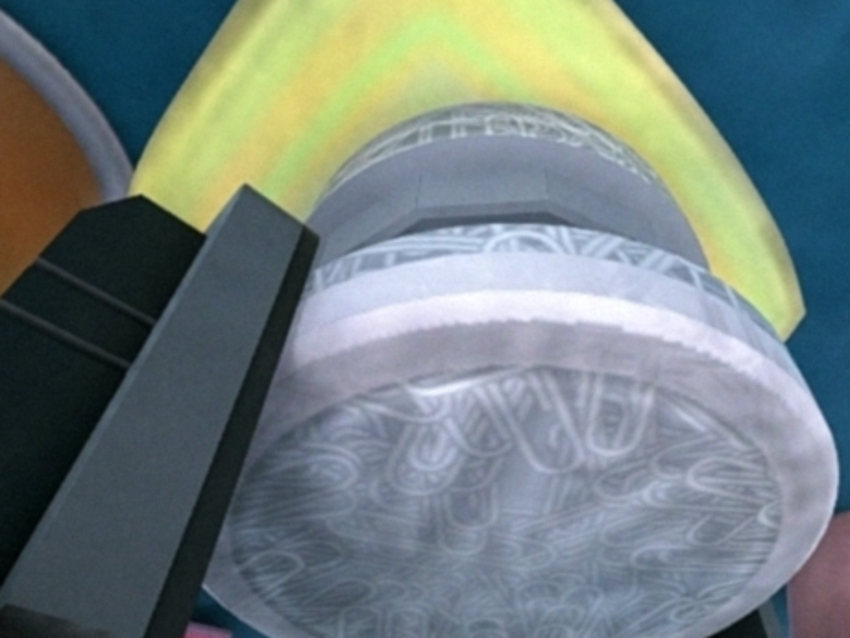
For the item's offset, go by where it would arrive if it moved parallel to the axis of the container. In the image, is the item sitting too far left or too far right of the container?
Right
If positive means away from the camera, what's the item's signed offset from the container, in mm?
-6 mm
